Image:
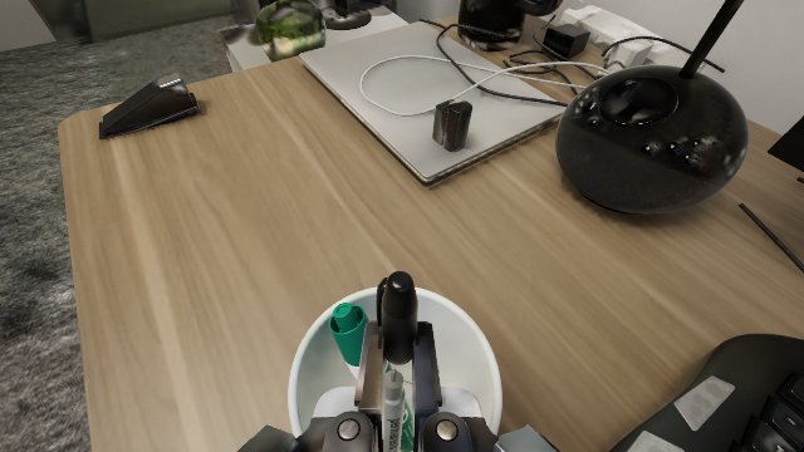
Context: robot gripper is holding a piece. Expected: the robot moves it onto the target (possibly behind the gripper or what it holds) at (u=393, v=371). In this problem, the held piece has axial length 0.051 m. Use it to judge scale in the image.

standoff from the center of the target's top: 25.9 mm
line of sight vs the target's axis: 17 degrees
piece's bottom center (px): (399, 348)
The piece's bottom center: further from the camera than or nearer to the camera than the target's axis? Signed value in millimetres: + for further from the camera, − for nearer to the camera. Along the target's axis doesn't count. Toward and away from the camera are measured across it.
0.3
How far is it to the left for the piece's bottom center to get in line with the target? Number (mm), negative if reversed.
1.8
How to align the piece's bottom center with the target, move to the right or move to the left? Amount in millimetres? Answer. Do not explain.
1.8 mm left
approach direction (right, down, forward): [-0.02, 0.63, 0.78]
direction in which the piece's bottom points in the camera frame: [-0.01, 0.63, 0.77]
